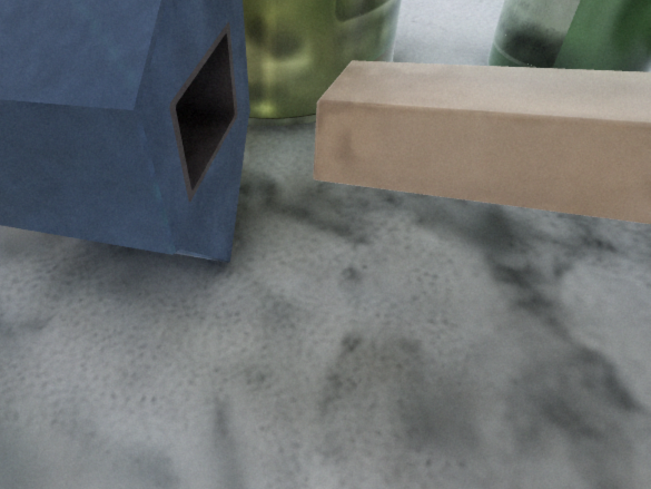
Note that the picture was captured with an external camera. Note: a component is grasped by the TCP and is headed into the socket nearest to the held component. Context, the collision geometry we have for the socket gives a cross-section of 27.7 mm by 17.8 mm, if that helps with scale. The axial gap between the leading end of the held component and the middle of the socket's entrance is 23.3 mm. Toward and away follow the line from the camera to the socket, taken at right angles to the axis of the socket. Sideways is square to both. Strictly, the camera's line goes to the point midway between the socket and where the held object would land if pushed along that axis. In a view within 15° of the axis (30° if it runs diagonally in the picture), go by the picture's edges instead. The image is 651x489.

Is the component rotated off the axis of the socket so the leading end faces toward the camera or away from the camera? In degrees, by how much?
away, 5°
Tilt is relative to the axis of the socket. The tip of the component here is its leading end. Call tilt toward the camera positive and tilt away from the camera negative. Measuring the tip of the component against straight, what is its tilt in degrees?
-5°
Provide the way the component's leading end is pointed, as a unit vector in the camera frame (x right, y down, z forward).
[-0.91, -0.22, 0.36]
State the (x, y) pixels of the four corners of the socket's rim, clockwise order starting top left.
(226, 32), (234, 115), (192, 191), (175, 105)
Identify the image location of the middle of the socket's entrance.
(209, 111)
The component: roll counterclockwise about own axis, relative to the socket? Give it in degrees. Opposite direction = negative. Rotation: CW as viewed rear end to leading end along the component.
-11
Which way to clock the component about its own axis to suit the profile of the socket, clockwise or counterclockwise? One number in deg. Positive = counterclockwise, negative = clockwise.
+11
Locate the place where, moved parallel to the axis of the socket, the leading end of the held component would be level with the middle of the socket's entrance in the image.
(219, 109)
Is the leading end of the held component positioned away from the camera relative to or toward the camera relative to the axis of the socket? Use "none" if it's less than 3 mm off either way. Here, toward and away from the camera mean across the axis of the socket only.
away
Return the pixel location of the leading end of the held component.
(332, 118)
